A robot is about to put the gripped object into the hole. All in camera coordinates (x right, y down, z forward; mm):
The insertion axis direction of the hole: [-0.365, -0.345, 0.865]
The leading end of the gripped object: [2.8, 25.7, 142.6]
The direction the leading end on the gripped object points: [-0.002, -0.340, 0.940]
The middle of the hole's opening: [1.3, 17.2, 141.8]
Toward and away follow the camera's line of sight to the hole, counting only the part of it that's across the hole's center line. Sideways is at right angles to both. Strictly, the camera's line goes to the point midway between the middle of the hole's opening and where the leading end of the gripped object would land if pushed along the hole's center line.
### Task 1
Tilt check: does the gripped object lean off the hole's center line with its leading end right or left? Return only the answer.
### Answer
Right
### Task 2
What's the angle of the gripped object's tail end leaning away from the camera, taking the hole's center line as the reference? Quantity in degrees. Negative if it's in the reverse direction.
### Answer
-14
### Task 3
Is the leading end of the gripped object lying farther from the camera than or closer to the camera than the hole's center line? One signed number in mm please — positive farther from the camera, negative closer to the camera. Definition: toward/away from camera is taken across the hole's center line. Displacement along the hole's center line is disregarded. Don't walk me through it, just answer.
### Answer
7.0
